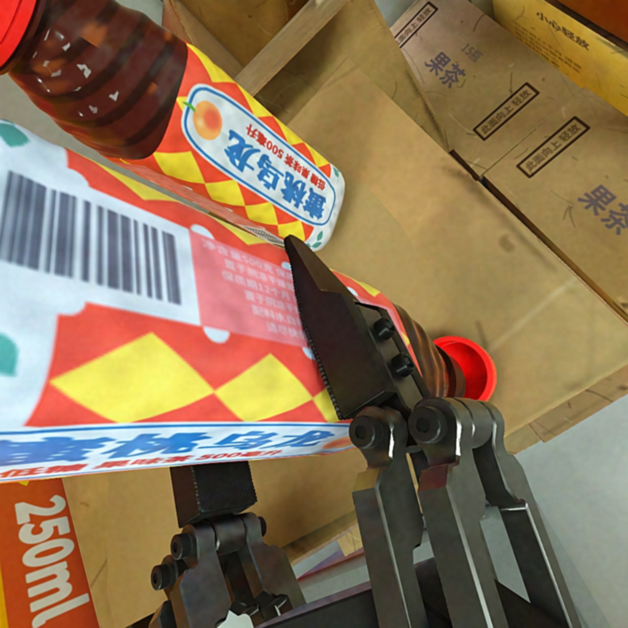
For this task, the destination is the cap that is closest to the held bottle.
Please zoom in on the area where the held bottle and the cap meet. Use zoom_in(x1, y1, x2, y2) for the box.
zoom_in(240, 160, 600, 520)
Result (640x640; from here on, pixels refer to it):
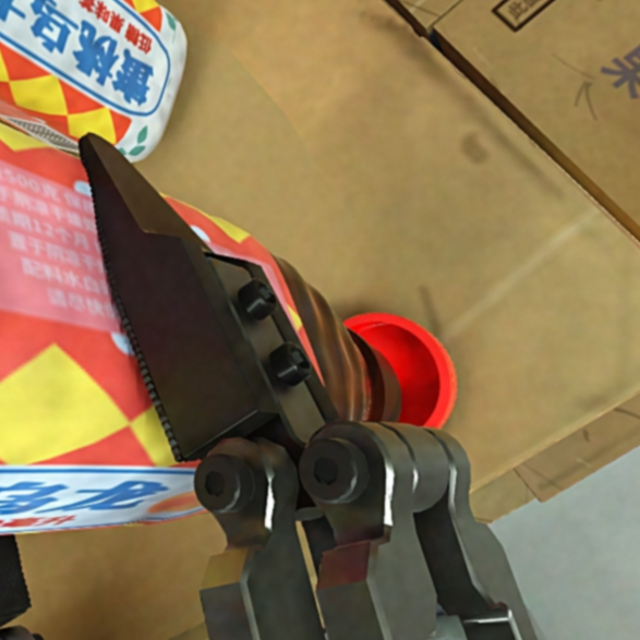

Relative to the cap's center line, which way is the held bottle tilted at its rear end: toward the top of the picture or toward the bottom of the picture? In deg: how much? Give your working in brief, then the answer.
Leading end at (342, 399)
50 mm back along its center line: (234, 381)
If it were straight, that would be at (278, 398)
The difference has a component of 17.3 px toward the top of the picture
At about 4.53 px/mm, that's 17.3 / 4.53 = 3.8 mm
Its rear end leans asin(3.8 / 50) = 4° that way, so its leading end points toward the bottom of the picture
Answer: 4° up

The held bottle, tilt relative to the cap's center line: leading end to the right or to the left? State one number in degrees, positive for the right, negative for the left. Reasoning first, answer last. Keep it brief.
Leading end at (342, 399)
50 mm back along its center line: (234, 381)
If it were straight, that would be at (278, 398)
The difference has a component of 45.4 px to the left
At about 4.2 px/mm, that's 45.4 / 4.2 = 10.8 mm
Its rear end leans asin(10.8 / 50) = 12° that way, so its leading end points to the right
Answer: +12

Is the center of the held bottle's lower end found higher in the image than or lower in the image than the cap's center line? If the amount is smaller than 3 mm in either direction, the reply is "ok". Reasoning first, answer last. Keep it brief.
Leading end at (342, 399), cap at (376, 381)
Gap along the axis ≈ 13.4 mm
Pushed straight in, it lands at (355, 399)
Its miss has a component of 17.8 px toward the bottom of the picture
Scale that way ≈ 3.5 px/mm
Offset = 17.8 / 3.5 = 5.1 mm
Answer: Lower

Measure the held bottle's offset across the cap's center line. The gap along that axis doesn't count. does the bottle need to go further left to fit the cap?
no

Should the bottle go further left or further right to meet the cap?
right
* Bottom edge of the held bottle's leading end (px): (342, 462)
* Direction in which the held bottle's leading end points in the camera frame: [0.69, 0.20, 0.70]
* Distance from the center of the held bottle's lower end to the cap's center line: 8.0 mm
